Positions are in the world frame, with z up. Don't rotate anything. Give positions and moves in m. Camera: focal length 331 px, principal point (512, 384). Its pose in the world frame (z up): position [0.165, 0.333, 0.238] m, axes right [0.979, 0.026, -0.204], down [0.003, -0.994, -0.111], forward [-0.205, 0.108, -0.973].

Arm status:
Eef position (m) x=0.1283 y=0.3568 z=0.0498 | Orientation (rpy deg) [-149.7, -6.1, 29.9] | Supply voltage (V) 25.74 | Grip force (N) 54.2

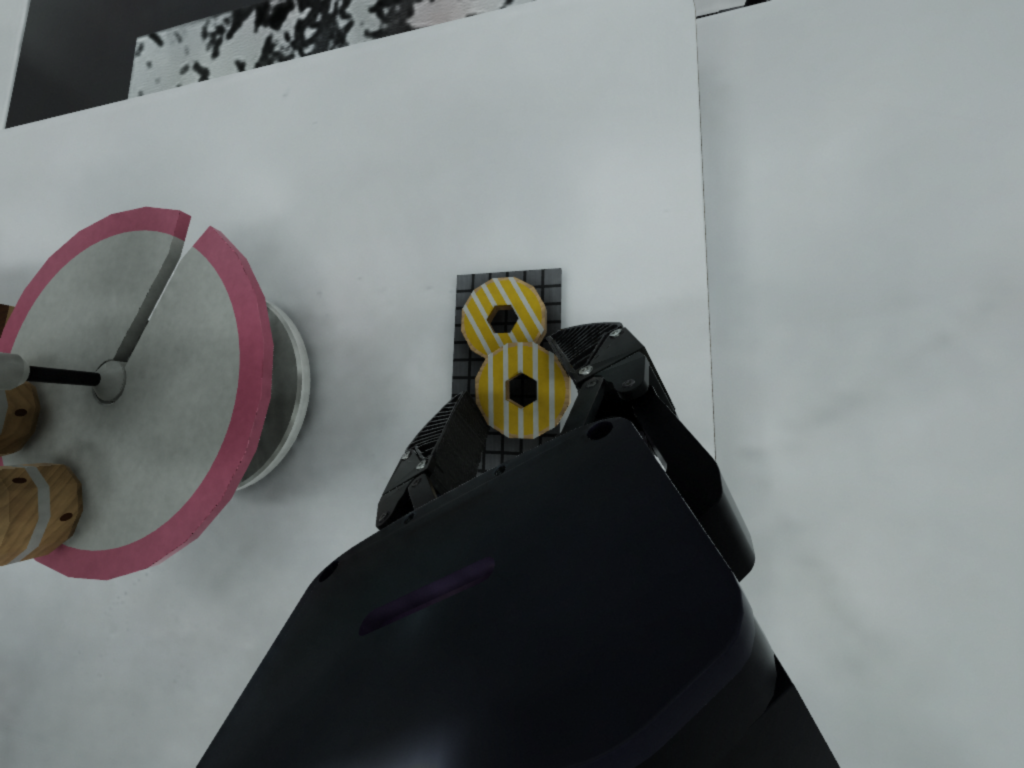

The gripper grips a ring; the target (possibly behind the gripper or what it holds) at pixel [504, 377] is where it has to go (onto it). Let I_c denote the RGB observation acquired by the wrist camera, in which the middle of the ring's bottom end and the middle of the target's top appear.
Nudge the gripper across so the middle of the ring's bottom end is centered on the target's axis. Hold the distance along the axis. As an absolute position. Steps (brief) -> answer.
Now at x=0.1283 y=0.3568 z=0.0498
Move by x=-0.0160 y=0.0092 z=0.0000
x: 0.1283 - 0.0160 = 0.1123
y: 0.3568 + 0.0092 = 0.3660
z: 0.0498 + 0.0000 = 0.0498
So: x=0.1123 y=0.3660 z=0.0498
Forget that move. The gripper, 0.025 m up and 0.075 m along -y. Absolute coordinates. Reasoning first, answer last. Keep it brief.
Now at x=0.1283 y=0.3568 z=0.0498
Move by x=0.0000 y=-0.0750 z=0.0250
x: 0.1283 + 0.0000 = 0.1283
y: 0.3568 - 0.0750 = 0.2818
z: 0.0498 + 0.0250 = 0.0748
So: x=0.1283 y=0.2818 z=0.0748
